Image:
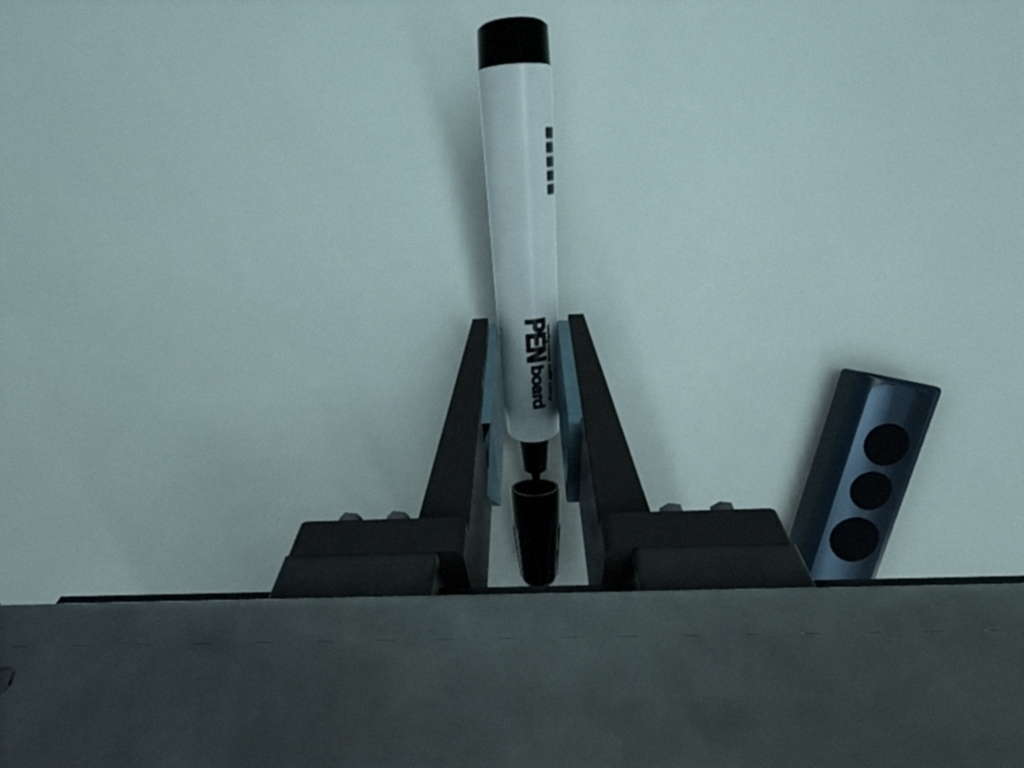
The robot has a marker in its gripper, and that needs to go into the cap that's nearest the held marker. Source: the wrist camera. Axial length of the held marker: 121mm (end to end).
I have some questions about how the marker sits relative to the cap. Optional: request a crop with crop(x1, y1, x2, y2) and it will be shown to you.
crop(470, 430, 590, 550)
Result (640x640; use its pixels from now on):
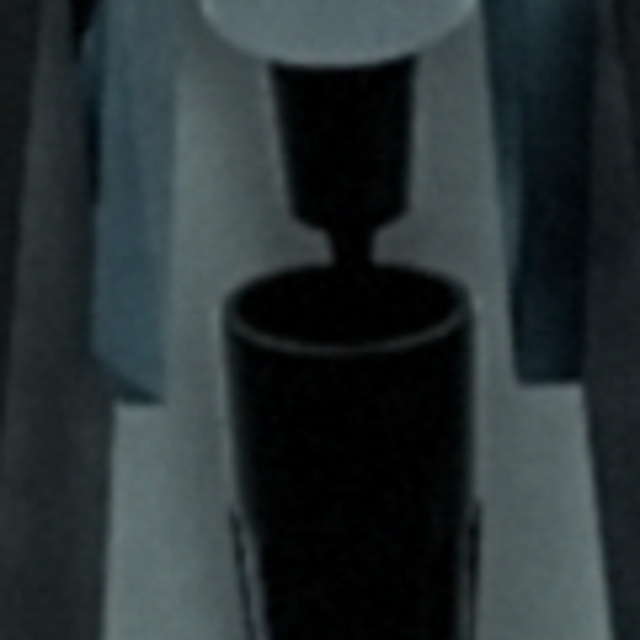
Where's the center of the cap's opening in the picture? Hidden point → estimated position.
(346, 303)
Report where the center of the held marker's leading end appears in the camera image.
(353, 276)
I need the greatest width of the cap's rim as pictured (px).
221 px
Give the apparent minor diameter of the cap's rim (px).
82 px
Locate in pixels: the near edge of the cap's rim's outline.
(348, 347)
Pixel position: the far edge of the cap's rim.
(345, 264)
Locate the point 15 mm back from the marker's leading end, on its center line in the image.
(342, 66)
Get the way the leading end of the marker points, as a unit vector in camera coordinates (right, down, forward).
[0.06, 0.90, 0.43]
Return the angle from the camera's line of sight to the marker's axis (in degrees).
53.0°
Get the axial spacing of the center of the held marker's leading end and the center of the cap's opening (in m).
0.0019 m
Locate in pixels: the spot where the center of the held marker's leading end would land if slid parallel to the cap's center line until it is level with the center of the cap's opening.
(354, 305)
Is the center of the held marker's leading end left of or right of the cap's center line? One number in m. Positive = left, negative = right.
-0.0005
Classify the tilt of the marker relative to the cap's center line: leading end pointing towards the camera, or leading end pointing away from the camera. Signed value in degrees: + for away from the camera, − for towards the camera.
16.3
